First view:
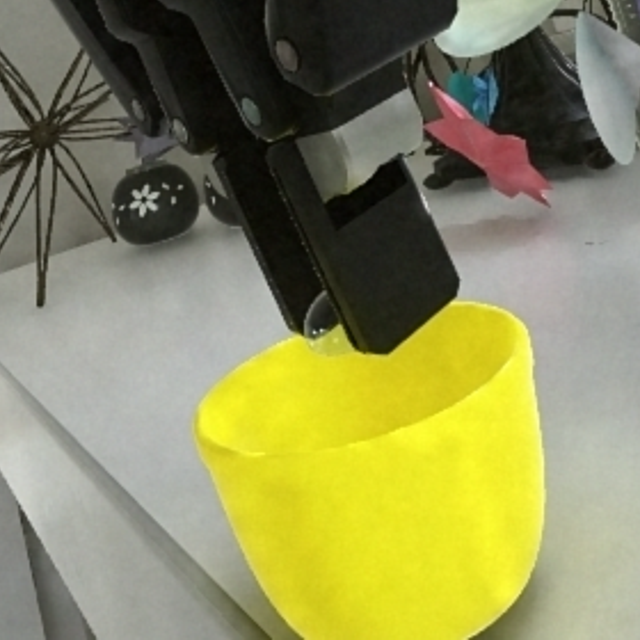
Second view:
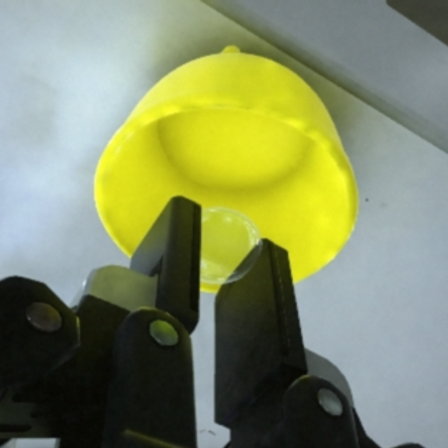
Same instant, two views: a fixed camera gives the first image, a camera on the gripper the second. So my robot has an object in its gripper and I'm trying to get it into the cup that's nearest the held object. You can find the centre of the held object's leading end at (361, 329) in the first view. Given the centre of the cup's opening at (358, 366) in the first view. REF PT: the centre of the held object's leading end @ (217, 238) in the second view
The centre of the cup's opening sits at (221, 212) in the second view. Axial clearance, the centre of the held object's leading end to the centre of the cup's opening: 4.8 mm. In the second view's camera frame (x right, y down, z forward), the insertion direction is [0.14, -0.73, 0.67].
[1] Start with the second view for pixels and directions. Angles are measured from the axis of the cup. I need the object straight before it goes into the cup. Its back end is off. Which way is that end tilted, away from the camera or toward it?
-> Toward the camera.
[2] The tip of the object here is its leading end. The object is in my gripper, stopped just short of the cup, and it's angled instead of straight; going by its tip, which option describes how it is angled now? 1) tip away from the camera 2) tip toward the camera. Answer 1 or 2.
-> 1
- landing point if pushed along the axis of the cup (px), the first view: (369, 357)
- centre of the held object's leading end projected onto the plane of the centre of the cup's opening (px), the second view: (219, 223)
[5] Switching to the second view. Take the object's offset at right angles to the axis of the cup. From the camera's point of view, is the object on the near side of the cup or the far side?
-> The far side.
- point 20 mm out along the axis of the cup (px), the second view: (212, 280)
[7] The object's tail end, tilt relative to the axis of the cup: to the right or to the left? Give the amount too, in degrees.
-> right, 5 degrees
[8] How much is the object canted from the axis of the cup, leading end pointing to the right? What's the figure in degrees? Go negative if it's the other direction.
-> -5
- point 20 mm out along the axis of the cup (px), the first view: (327, 250)
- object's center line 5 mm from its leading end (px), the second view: (217, 252)
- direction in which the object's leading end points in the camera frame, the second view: [0.04, -0.62, 0.79]
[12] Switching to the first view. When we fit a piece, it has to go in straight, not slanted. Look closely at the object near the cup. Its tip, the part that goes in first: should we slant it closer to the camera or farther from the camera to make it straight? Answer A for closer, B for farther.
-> A
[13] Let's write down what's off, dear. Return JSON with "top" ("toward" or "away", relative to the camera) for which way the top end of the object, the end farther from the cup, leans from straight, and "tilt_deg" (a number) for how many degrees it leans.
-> {"top": "toward", "tilt_deg": 5}
